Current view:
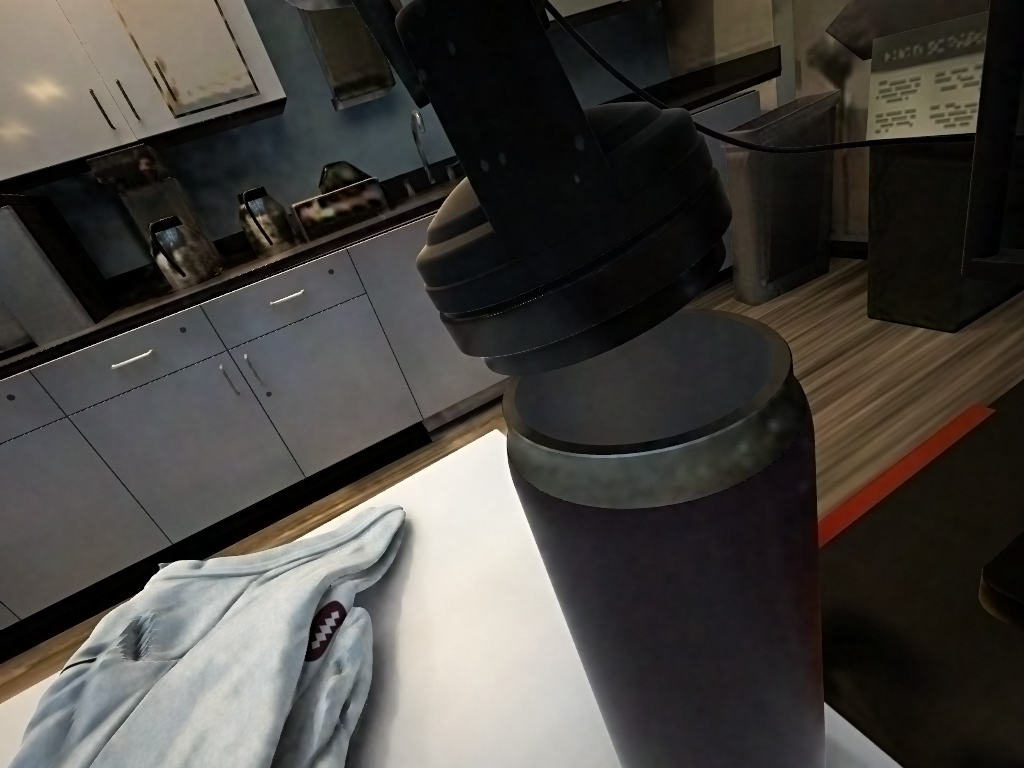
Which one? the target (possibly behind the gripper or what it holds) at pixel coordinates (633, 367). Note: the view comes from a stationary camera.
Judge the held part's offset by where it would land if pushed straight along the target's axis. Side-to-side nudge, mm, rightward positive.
6 mm
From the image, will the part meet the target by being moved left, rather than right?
No
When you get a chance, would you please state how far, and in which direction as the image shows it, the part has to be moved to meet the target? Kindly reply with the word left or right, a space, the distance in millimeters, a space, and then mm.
right 6 mm
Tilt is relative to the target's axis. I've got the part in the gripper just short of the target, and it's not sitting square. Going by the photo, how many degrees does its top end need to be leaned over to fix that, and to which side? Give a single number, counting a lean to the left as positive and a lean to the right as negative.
-12°
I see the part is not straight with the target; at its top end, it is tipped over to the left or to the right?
It is tipped to the left.
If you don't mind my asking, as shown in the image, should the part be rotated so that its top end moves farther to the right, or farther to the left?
Its top end should move 12° farther to the right.
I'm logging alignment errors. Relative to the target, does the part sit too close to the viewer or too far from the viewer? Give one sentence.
It sits too far from the viewer.
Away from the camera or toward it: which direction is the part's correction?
Toward the camera.
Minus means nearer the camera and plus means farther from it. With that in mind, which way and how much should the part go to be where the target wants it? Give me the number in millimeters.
-5 mm
